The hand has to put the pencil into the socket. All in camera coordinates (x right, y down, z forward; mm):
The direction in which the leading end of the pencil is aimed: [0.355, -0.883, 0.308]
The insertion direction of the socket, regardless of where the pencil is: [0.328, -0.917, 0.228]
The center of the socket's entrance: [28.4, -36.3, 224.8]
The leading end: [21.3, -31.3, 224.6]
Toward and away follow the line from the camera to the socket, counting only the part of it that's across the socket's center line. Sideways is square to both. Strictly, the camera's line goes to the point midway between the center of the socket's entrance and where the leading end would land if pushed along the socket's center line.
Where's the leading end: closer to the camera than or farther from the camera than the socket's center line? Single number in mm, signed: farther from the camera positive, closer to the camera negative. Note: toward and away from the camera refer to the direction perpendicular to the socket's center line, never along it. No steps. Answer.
1.2
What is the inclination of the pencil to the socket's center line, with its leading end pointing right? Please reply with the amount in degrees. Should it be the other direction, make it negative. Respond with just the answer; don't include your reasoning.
2
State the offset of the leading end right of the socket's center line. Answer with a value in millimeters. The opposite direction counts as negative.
-5.1
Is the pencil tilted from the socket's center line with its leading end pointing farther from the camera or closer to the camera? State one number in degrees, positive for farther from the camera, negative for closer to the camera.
5
